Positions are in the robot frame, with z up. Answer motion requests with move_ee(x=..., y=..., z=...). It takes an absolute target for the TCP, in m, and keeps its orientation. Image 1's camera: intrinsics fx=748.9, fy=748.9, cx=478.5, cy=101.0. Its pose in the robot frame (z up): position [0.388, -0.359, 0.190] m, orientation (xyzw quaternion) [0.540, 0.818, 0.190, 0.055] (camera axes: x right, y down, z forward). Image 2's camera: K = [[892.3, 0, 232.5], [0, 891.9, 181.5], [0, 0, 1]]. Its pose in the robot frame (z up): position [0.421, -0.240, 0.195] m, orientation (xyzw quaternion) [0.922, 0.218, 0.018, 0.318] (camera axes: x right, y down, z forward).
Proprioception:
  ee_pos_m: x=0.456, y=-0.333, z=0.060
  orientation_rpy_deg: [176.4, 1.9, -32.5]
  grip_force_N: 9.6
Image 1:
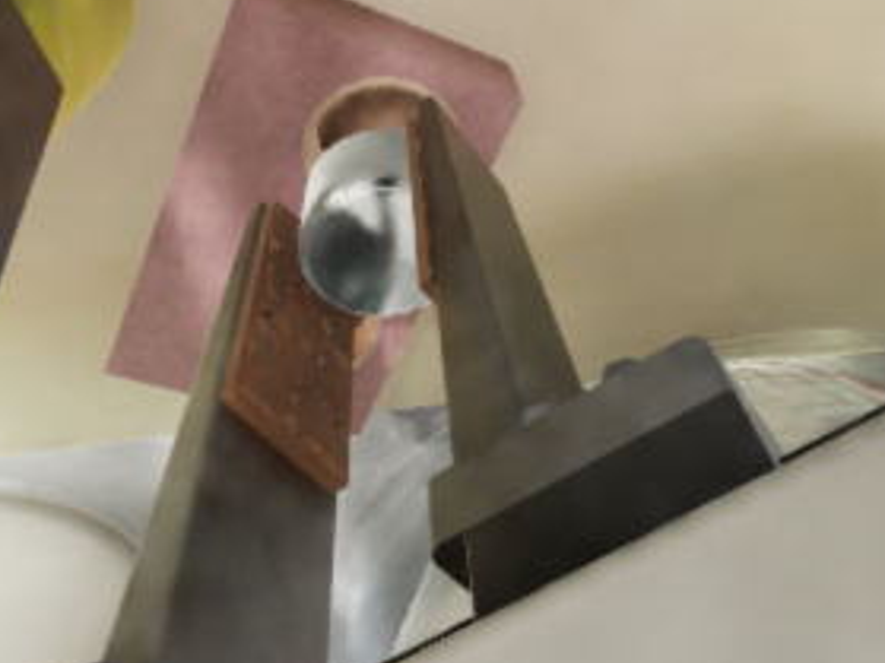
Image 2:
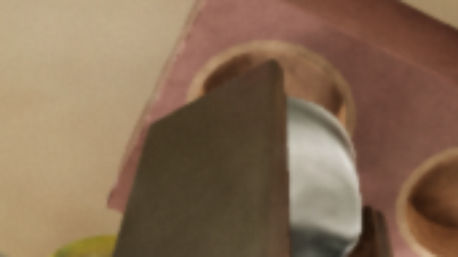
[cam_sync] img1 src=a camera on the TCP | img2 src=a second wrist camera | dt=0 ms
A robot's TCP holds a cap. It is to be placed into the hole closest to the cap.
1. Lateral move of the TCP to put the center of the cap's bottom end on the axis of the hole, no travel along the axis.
move_ee(x=0.454, y=-0.334, z=0.060)
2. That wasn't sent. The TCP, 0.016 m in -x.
move_ee(x=0.440, y=-0.333, z=0.060)
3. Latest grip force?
9.6 N
